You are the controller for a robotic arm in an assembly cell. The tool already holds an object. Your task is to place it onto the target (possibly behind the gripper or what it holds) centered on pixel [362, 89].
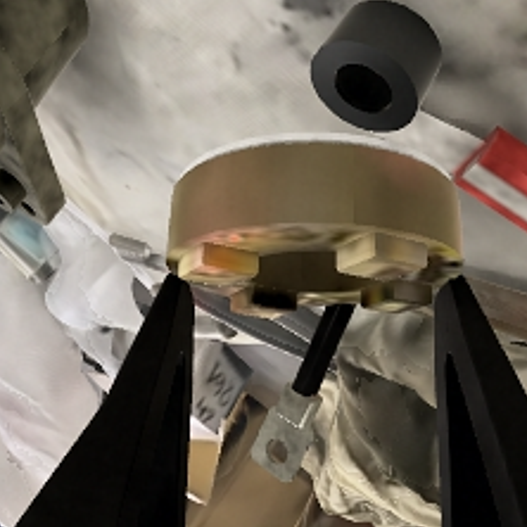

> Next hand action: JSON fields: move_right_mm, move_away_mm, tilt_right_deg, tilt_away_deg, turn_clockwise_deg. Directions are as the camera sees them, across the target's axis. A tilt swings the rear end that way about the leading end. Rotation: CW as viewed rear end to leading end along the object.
{"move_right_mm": -3.4, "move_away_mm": 1.2, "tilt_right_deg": -28, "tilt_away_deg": -5, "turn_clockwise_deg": 0}
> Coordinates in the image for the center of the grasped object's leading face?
(315, 197)
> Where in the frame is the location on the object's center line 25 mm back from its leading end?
(314, 327)
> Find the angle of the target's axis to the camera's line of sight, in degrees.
48
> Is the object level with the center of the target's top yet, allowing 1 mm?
no
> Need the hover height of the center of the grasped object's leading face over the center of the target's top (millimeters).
31
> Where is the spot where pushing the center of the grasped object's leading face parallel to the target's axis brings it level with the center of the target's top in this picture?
(377, 94)
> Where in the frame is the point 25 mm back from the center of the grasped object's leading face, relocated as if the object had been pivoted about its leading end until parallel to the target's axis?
(251, 303)
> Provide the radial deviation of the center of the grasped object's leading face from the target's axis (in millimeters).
4
